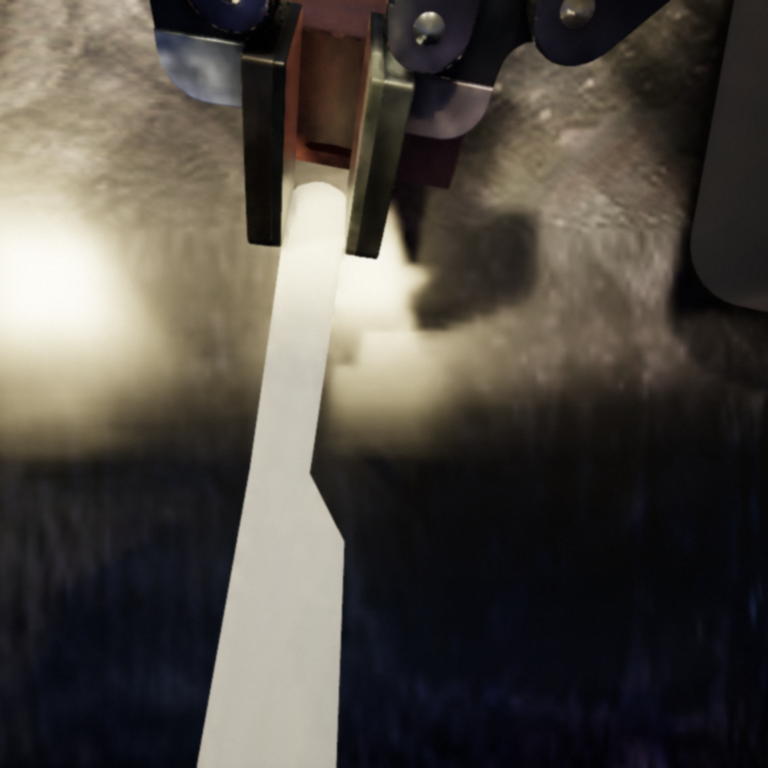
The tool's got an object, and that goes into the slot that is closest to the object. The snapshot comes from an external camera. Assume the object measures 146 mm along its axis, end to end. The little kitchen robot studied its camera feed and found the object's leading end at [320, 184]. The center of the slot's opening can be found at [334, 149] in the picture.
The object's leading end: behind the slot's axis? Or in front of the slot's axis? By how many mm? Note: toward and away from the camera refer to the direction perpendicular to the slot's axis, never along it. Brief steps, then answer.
Leading end at [320, 184], slot at [334, 149]
Gap along the axis ≈ 7.5 mm
Pushed straight in, it lands at [325, 164]
Its miss has a component of 16.6 px away from the viewer
Scale that way ≈ 3.89 px/mm
Offset = 16.6 / 3.89 = 4.3 mm
Answer: Behind, 4.3 mm
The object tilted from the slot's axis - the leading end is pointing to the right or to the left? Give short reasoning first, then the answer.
Leading end at [320, 184]
50 mm back along its center line: [300, 372]
If it were straight, that would be at [270, 367]
The difference has a component of 30.5 px to the right
At about 6.0 px/mm, that's 30.5 / 6.0 = 5.1 mm
Its rear end leans asin(5.1 / 50) = 6° that way, so its leading end points to the left
Answer: Left
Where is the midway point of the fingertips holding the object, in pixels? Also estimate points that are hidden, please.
[317, 222]
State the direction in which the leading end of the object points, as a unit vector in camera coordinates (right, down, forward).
[0.00, -0.84, 0.54]
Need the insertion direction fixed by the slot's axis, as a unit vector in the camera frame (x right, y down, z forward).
[0.10, -0.82, 0.56]
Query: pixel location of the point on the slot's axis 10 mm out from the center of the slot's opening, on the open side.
[327, 177]
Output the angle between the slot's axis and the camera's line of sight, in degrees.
34°
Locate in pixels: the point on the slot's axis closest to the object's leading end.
[329, 170]
